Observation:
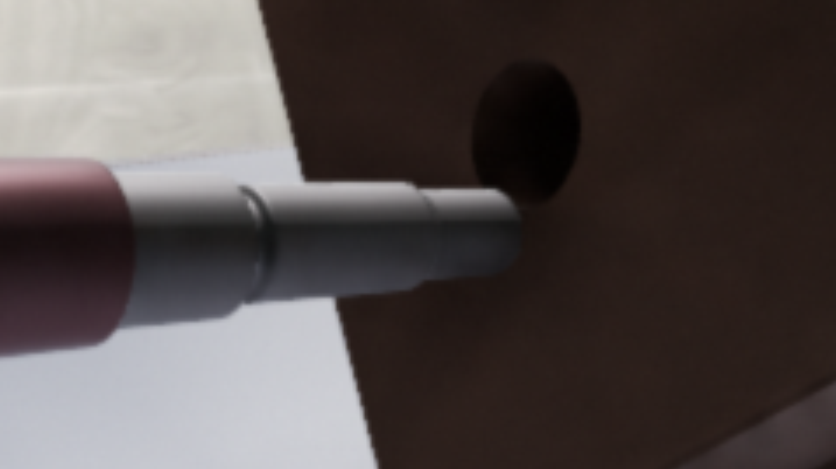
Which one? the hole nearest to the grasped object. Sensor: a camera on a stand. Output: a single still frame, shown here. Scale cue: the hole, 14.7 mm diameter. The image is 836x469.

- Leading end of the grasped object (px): [500, 231]
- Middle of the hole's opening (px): [524, 134]
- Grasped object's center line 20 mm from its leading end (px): [278, 242]
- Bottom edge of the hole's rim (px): [516, 210]
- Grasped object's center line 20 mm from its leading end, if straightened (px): [288, 221]
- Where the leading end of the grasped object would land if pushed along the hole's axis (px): [528, 232]
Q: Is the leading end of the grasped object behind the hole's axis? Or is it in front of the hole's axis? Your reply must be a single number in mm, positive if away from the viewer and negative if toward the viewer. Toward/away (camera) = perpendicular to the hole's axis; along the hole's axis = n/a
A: -2
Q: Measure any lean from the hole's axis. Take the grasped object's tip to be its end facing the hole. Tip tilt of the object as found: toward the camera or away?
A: As found, the tip is tilted 3° toward the camera.
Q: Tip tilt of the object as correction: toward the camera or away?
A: As correction, the tip should be tilted 3° away from the camera.
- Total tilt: 6°
